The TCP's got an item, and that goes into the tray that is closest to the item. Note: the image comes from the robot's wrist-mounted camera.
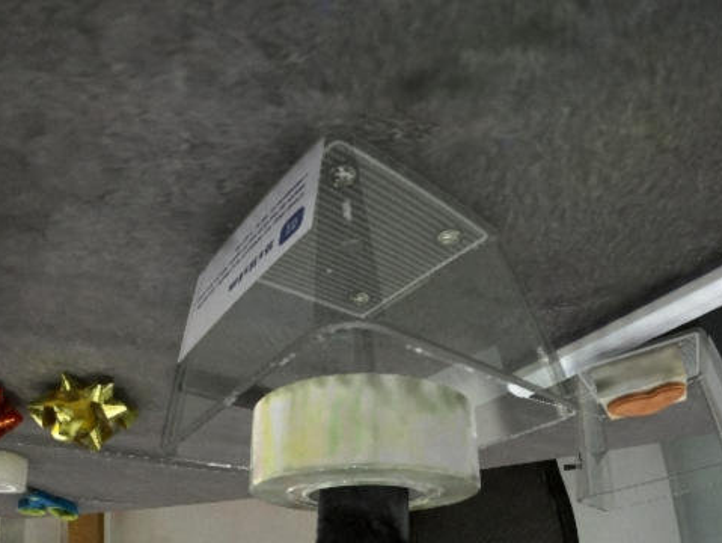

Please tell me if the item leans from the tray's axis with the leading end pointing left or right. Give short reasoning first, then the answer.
Leading end at (364, 418)
10 mm back along its center line: (364, 457)
If it were straight, that would be at (367, 457)
The difference has a component of 3.3 px left
At about 4.22 px/mm, that's 3.3 / 4.22 = 0.8 mm
Its back end leans asin(0.8 / 10) = 5° that way, so its leading end points right
Answer: Right
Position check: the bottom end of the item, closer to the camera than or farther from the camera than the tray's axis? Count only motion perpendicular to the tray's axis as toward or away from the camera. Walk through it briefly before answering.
Leading end at (364, 418), tray at (367, 434)
Gap along the axis ≈ 5.5 mm
Pushed straight in, it lands at (362, 397)
Its miss has a component of 37.1 px closer to the camera
Scale that way ≈ 1.23 px/mm
Offset = 37.1 / 1.23 = 30.2 mm
Answer: Closer
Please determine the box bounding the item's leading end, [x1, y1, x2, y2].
[253, 370, 474, 449]
